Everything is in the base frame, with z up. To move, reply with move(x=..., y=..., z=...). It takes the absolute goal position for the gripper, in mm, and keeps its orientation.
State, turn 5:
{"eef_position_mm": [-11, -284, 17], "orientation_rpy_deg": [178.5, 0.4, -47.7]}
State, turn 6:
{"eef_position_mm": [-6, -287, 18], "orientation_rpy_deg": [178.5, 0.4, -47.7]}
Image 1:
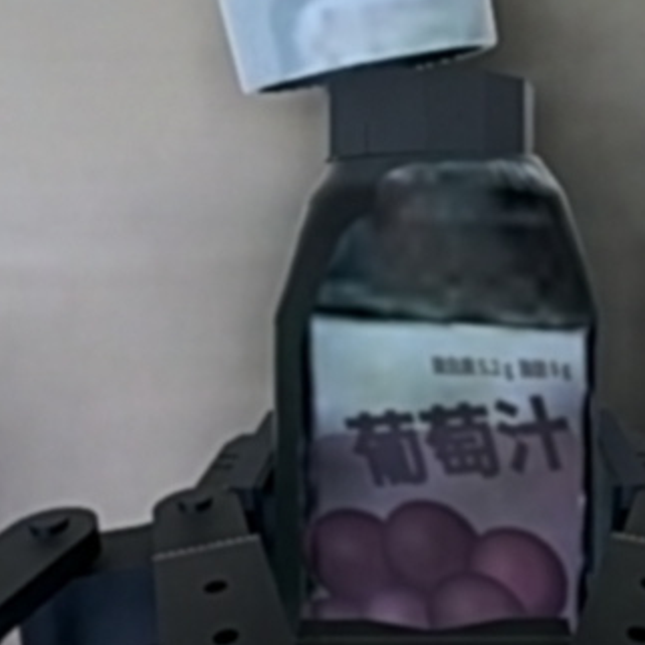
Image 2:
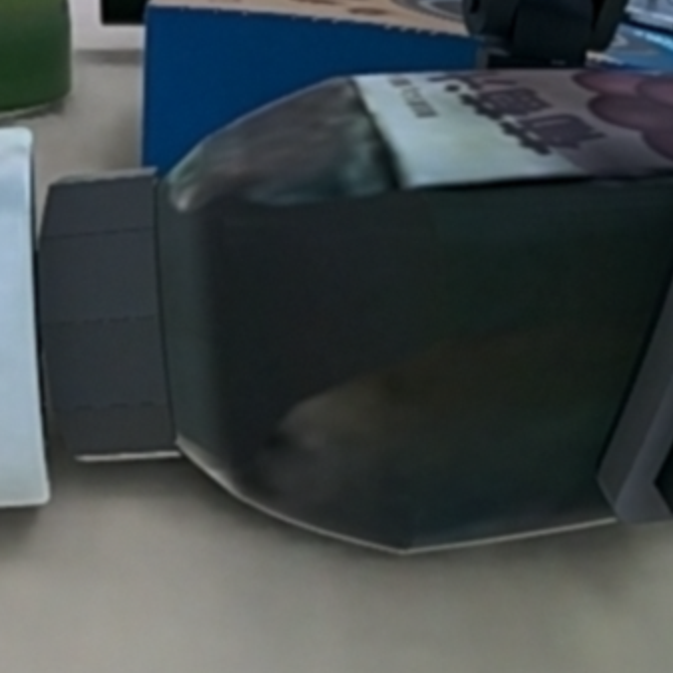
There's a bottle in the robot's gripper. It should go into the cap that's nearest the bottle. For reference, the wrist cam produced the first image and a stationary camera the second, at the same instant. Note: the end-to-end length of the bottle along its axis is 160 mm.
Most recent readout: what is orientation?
[178.5, 0.4, -47.7]
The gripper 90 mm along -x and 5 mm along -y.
move(x=-96, y=-292, z=18)
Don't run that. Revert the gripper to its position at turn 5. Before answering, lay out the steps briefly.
Now at [-6, -287, 18]
Move by [-5, 3, -1]
x: -6 - 5 = -11
y: -287 + 3 = -284
z: 18 - 1 = 17
Answer: move(x=-11, y=-284, z=17)
